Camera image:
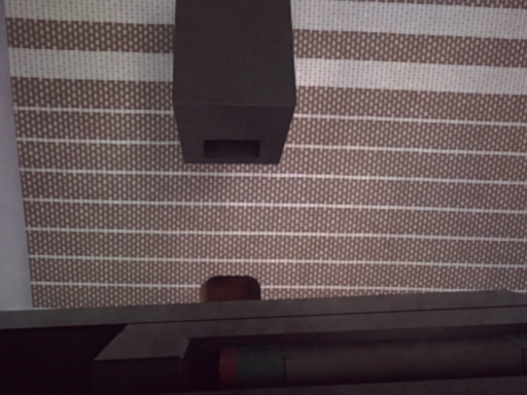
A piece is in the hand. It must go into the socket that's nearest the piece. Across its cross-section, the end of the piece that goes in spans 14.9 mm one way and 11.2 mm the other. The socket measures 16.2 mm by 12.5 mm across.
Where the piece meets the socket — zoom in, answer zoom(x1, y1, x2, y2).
zoom(120, 100, 330, 310)
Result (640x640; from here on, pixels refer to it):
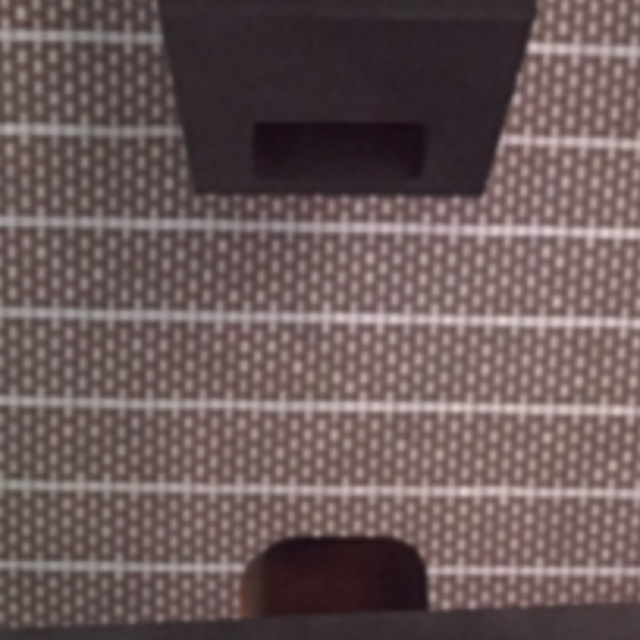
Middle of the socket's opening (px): (339, 152)
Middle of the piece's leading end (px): (331, 543)
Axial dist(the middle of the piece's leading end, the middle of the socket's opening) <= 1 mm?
No
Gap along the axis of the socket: 34.2 mm
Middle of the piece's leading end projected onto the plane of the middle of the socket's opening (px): (328, 188)
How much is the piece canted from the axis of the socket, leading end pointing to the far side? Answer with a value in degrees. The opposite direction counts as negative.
1.1
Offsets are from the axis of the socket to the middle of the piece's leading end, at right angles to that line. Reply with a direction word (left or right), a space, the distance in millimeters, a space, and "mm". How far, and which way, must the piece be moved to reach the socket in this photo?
right 1.0 mm
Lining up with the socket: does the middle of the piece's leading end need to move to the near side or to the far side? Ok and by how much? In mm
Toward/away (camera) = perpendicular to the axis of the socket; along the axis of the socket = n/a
8.3 mm to the near side
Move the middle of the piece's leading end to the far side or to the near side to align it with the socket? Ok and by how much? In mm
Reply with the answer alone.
8.3 mm to the near side
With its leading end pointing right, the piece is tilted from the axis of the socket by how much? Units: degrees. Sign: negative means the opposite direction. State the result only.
-0.9
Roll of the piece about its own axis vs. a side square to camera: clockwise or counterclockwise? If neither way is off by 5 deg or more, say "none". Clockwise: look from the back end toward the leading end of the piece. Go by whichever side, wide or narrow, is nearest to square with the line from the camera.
Clockwise
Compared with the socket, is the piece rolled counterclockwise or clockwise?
Clockwise
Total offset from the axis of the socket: 8.3 mm
